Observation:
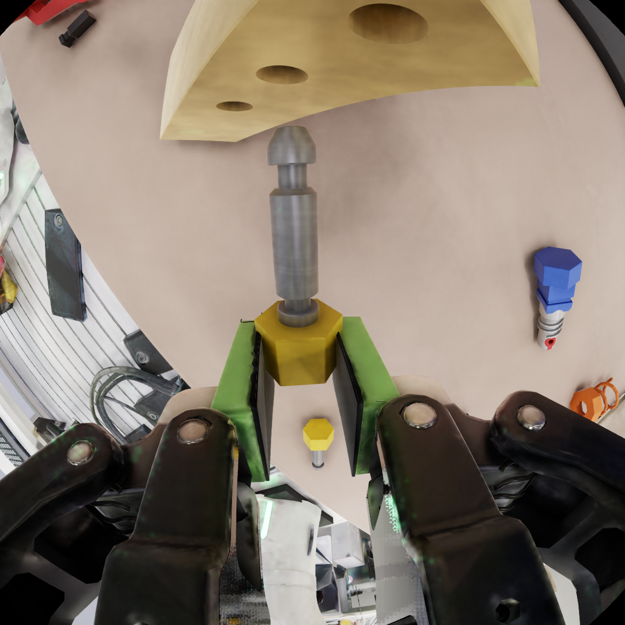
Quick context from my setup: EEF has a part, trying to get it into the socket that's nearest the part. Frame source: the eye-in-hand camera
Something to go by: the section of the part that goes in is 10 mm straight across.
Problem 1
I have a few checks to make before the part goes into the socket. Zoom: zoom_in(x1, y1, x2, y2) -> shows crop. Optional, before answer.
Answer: zoom_in(170, 0, 470, 300)
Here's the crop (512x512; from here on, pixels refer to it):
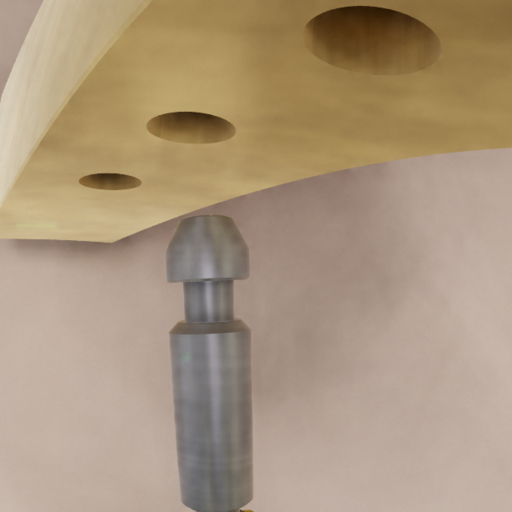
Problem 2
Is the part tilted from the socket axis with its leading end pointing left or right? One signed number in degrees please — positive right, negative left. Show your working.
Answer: Leading end at (206, 217)
30 mm back along its center line: (215, 454)
If it were straight, that would be at (189, 461)
The difference has a component of 26.8 px right
At about 7.82 px/mm, that's 26.8 / 7.82 = 3.4 mm
Its back end leans asin(3.4 / 30) = 7° that way, so its leading end points left
Answer: -7
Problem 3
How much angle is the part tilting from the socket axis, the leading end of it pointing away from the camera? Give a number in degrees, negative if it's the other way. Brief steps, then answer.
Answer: If it were straight, the part would be seen about 77° from end-on
It's seen about 82° from end-on
Its back end leans 82 - 77 = 5° away from the camera, so its leading end points toward the camera
Answer: -5
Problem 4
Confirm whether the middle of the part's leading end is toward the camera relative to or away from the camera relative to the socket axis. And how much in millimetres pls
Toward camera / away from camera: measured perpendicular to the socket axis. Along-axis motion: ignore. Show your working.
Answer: Leading end at (206, 217), socket at (191, 128)
Gap along the axis ≈ 12.9 mm
Pushed straight in, it lands at (216, 122)
Its miss has a component of 8.2 px toward the camera
Scale that way ≈ 2.99 px/mm
Offset = 8.2 / 2.99 = 2.7 mm
Answer: 2.7 mm toward
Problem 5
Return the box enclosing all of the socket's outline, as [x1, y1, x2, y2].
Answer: [146, 111, 236, 143]
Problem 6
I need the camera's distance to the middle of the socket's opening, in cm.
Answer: 6.7 cm
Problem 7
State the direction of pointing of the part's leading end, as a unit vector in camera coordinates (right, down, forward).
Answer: [-0.02, -0.87, -0.49]
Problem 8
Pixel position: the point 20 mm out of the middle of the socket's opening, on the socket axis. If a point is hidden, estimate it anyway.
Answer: (176, 276)
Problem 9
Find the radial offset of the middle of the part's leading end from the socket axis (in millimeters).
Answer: 4.0
